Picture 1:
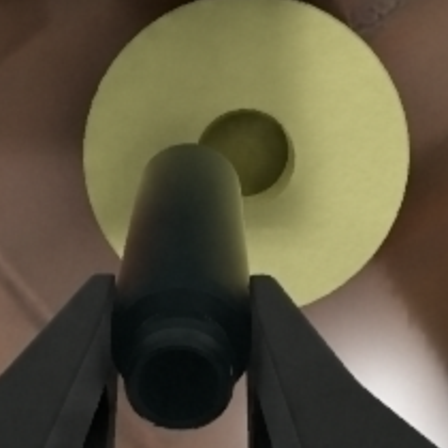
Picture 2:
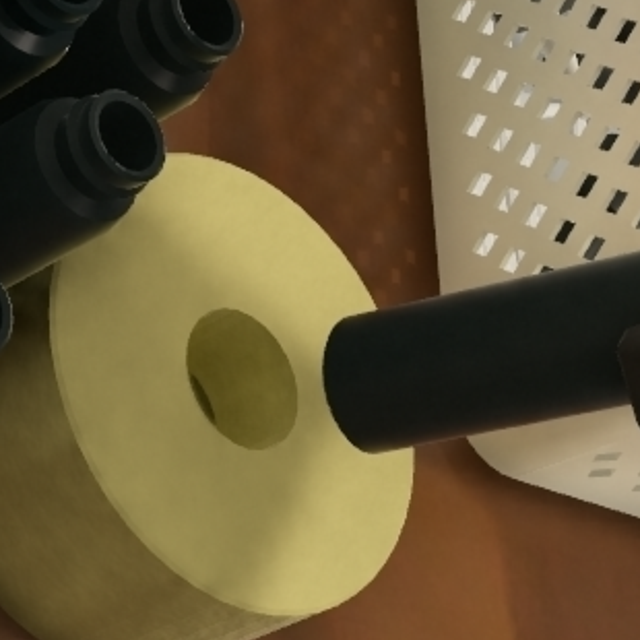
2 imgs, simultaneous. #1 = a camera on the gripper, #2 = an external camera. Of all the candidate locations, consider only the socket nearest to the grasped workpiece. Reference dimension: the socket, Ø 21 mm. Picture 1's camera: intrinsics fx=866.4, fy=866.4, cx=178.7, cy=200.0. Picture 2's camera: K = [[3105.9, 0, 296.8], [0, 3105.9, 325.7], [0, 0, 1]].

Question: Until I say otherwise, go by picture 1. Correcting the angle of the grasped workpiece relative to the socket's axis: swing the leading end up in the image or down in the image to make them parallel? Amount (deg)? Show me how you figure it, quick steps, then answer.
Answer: Leading end at (189, 190)
50 mm back along its center line: (181, 327)
If it were straight, that would be at (176, 246)
The difference has a component of 83.9 px down in the image
At about 7.65 px/mm, that's 83.9 / 7.65 = 11.0 mm
Its back end leans asin(11.0 / 50) = 13° that way, so its leading end points up in the image
Final answer: 13° down
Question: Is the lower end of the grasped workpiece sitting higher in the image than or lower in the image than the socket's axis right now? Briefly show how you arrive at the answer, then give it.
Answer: Leading end at (189, 190), socket at (245, 159)
Gap along the axis ≈ 25.9 mm
Pushed straight in, it lands at (192, 173)
Its miss has a component of 15.1 px down in the image
Scale that way ≈ 4.7 px/mm
Offset = 15.1 / 4.7 = 3.2 mm
Final answer: lower
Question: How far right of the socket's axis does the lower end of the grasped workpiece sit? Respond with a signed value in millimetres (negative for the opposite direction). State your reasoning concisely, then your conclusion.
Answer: Leading end at (189, 190), socket at (245, 159)
Gap along the axis ≈ 25.9 mm
Pushed straight in, it lands at (192, 173)
Its miss has a component of 52.0 px left
Scale that way ≈ 4.73 px/mm
Offset = 52.0 / 4.73 = 11.0 mm
Final answer: -11.0
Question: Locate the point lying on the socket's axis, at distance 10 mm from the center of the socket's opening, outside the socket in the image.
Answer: (246, 164)
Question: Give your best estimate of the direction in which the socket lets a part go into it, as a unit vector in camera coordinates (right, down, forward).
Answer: [0.04, -0.15, 0.99]
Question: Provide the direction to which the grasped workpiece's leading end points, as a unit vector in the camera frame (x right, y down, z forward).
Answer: [0.03, -0.36, 0.93]
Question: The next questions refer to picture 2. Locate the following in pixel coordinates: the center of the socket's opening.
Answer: (243, 378)
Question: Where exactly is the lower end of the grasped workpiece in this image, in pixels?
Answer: (359, 385)
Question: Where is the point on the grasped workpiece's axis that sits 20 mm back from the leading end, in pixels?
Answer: (485, 359)
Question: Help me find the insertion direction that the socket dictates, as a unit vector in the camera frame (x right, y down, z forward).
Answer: [-0.68, 0.34, 0.65]
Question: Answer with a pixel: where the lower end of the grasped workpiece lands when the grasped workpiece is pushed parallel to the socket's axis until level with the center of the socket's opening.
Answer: (229, 446)
